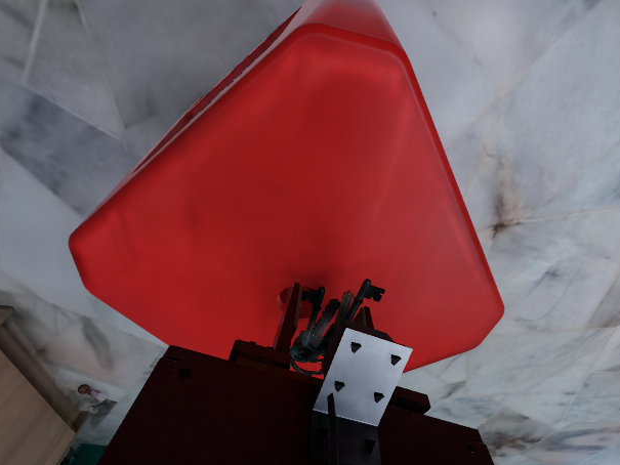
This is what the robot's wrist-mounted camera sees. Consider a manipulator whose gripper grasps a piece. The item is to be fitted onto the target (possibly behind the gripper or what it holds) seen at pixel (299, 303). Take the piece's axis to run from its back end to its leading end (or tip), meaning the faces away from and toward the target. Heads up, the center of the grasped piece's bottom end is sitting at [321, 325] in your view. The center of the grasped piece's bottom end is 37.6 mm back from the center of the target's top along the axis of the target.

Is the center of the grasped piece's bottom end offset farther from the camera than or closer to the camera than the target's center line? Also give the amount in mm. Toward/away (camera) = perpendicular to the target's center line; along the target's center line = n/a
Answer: closer, 15 mm

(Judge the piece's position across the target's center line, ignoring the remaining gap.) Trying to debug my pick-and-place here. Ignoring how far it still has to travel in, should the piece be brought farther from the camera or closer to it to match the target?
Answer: Farther

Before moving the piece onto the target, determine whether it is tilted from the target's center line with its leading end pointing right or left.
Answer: right

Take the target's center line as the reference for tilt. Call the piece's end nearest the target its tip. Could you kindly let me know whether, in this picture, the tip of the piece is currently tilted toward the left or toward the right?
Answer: The tip is tilted toward the right.

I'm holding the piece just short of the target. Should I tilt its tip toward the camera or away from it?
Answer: Toward the camera.

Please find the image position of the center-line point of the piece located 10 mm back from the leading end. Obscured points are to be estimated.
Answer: [321, 335]

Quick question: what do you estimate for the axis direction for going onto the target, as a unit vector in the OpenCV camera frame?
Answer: [0.01, -0.65, 0.76]

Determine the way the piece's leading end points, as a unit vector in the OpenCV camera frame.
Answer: [0.04, -0.61, 0.79]

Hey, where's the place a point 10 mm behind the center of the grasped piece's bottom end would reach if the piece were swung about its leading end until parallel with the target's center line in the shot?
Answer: [321, 336]

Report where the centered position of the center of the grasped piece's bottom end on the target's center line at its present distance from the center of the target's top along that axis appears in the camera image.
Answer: [295, 338]

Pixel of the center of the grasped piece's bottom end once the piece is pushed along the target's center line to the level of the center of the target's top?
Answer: [322, 290]
